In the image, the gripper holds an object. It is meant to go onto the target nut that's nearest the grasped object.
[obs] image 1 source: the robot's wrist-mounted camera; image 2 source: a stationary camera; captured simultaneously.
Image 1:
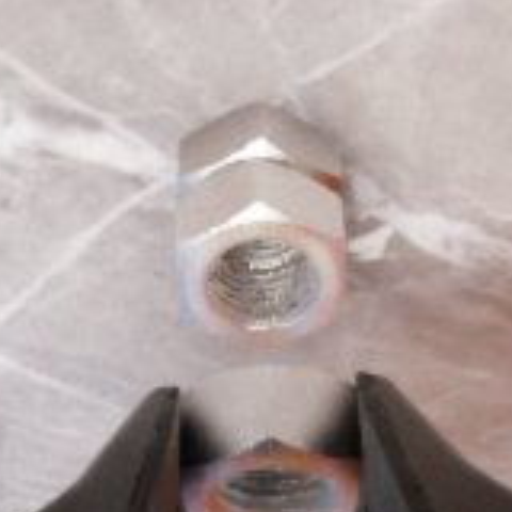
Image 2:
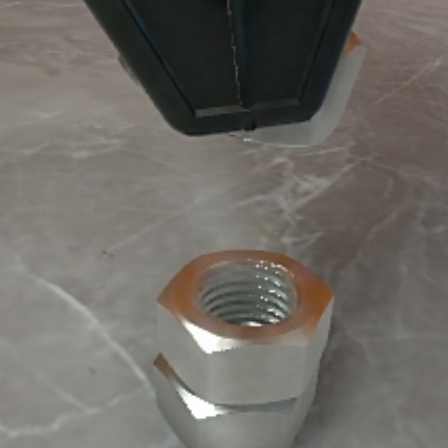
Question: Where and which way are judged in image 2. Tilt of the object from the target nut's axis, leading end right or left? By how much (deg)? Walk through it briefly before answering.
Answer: Leading end at (233, 104)
10 mm back along its center line: (257, 17)
If it were straight, that would be at (234, 13)
The difference has a component of 22.4 px right
At about 9.22 px/mm, that's 22.4 / 9.22 = 2.4 mm
Its rear end leans asin(2.4 / 10) = 14° that way, so its leading end points left
Answer: Left, 14 degrees
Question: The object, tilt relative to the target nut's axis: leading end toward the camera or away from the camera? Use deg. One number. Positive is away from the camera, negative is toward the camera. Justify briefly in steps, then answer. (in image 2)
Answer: If it were straight, the object would be seen about 72° from end-on
It's seen about 74° from end-on
Its rear end leans 74 - 72 = 2° away from the camera, so its leading end points toward the camera
Answer: -2
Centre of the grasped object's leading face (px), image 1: (269, 413)
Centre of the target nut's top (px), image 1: (261, 285)
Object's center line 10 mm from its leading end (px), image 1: (272, 486)
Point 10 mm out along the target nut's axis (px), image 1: (262, 334)
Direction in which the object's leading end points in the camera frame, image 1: [-0.03, -0.89, 0.45]
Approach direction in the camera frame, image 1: [-0.02, -0.76, 0.65]
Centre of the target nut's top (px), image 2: (247, 289)
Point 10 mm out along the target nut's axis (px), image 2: (250, 230)
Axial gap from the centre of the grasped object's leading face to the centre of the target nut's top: 27.1 mm
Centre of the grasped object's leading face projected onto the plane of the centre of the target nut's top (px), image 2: (230, 287)
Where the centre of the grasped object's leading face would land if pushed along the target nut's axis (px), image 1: (265, 271)
